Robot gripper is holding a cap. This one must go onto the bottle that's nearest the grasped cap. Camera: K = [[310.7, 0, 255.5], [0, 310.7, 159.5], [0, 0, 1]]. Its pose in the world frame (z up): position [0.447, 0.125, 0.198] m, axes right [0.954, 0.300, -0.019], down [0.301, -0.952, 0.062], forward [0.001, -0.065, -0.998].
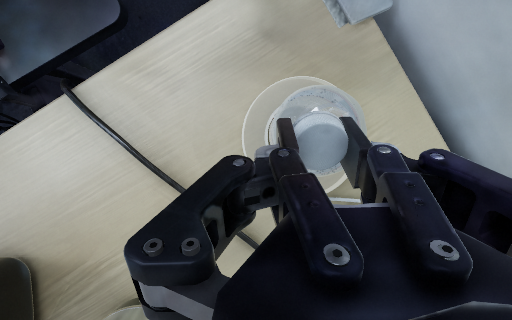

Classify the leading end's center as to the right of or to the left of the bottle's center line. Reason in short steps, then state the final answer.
Leading end at (316, 136), bottle at (334, 128)
Gap along the axis ≈ 12.9 mm
Pushed straight on, it lands at (312, 136)
Its miss has a component of 21.8 px left
Scale that way ≈ 1.81 px/mm
Offset = 21.8 / 1.81 = 12.0 mm
Answer: Left
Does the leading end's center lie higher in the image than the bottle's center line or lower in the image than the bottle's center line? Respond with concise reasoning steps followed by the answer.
Leading end at (316, 136), bottle at (334, 128)
Gap along the axis ≈ 12.9 mm
Pushed straight on, it lands at (312, 136)
Its miss has a component of 8.0 px toward the bottom of the picture
Scale that way ≈ 1.81 px/mm
Offset = 8.0 / 1.81 = 4.4 mm
Answer: Lower
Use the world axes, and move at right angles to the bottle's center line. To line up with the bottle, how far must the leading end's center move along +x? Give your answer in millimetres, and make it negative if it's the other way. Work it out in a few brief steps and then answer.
Move right ≈ 12.0 mm, along [0.95, 0.30, 0.00]
Move toward the bottom of the picture ≈ -4.4 mm, along [0.30, -0.95, 0.00]
x: 12.0 × 0.95 + -4.4 × 0.3 = 10.1 mm
Answer: 10.1
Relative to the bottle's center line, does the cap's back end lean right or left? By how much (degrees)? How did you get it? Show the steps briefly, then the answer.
Leading end at (316, 136)
10 mm back along its center line: (320, 145)
If it were straight, that would be at (319, 136)
The difference has a component of 0.7 px right
At about 2.07 px/mm, that's 0.7 / 2.07 = 0.3 mm
Its back end leans asin(0.3 / 10) = 2° that way, so its leading end points left
Answer: 2 deg right
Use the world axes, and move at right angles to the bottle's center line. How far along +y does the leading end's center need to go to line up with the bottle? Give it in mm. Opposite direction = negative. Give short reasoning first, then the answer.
Move right ≈ 12.0 mm, along [0.95, 0.30, 0.00]
Move toward the bottom of the picture ≈ -4.4 mm, along [0.30, -0.95, 0.00]
y: 12.0 × 0.3 + -4.4 × -0.95 = 7.8 mm
Answer: 7.8
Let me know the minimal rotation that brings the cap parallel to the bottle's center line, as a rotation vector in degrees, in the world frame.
[-27, -10, 0]
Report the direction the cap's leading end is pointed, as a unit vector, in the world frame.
[-0.17, 0.44, -0.88]
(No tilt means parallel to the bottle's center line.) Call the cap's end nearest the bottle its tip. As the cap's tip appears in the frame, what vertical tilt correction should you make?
Tip tilted down
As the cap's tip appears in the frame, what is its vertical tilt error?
Tip tilted up
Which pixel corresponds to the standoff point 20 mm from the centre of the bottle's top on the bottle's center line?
(343, 127)
